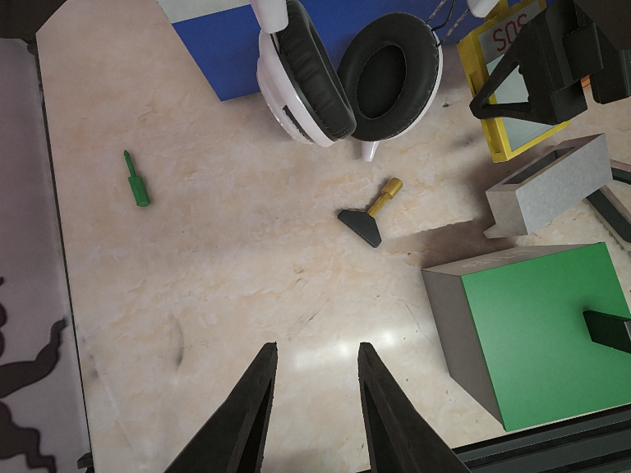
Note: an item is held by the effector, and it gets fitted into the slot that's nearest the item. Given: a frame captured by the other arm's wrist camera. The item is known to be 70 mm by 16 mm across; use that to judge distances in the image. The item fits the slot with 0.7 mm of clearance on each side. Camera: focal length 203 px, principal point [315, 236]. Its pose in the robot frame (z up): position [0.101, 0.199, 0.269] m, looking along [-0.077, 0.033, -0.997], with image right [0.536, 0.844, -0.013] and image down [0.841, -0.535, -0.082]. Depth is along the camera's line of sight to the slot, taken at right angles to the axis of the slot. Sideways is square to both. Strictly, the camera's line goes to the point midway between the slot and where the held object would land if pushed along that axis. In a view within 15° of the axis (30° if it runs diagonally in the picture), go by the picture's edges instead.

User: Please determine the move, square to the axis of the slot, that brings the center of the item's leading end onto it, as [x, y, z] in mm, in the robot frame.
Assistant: [1.2, -3.2, 3.6]
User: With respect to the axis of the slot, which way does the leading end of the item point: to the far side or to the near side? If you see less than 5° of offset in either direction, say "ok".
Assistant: ok
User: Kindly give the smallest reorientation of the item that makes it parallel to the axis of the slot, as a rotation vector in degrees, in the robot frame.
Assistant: [0, 1, 1]
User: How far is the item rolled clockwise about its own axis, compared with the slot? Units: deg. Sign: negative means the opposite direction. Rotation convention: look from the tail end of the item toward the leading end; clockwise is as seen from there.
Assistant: 4
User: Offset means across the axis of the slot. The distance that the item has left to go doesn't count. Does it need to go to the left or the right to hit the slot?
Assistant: right
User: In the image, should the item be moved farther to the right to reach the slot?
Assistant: Yes
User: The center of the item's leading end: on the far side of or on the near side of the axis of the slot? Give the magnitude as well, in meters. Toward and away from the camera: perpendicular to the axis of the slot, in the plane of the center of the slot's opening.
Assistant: Unclear from this view: probably between 0.0000 m and 0.0130 m to the far side. A closer look or another angle would help.
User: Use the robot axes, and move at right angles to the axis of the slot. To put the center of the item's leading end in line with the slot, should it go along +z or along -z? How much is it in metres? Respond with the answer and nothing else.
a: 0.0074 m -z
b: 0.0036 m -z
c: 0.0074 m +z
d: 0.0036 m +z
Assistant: d
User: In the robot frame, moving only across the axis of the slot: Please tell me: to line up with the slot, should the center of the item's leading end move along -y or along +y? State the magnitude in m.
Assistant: 0.0032 m -y
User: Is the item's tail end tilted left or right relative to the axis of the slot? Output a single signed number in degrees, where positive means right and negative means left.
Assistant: 0
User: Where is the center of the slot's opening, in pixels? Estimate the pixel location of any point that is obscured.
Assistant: [537, 166]
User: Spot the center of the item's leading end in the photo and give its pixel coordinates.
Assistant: [530, 144]
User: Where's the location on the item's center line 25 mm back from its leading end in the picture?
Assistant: [524, 120]
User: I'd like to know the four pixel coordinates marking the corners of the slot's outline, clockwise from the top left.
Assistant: [501, 184], [554, 149], [577, 146], [519, 183]
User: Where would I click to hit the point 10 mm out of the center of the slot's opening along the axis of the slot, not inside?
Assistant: [535, 157]
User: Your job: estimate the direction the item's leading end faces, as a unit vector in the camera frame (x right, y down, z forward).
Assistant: [0.50, 0.83, 0.24]
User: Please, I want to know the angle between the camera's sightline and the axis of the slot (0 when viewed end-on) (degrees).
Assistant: 70
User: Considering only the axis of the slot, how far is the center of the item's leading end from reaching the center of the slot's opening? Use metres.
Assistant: 0.0233 m
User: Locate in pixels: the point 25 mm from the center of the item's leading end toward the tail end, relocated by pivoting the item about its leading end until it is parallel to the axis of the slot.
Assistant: [524, 120]
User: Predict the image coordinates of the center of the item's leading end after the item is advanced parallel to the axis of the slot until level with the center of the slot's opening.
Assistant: [536, 164]
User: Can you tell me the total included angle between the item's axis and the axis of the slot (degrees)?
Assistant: 1
